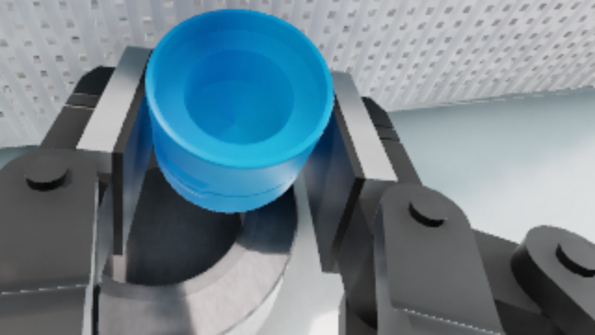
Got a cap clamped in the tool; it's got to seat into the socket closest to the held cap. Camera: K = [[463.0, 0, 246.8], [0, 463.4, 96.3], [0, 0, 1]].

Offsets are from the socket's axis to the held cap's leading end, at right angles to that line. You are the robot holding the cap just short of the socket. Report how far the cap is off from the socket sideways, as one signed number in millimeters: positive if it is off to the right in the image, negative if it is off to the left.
+14.7 mm
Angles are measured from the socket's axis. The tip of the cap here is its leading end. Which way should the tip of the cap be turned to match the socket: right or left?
Right
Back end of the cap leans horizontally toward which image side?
Right
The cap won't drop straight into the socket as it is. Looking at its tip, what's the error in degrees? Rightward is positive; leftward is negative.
-2°
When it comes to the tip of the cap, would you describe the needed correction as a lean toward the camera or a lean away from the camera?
Toward
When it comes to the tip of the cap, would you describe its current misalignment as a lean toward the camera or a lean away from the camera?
Away
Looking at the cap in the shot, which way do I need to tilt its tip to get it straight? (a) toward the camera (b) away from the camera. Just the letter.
a
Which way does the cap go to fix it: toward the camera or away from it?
Toward the camera, 11.9 mm.
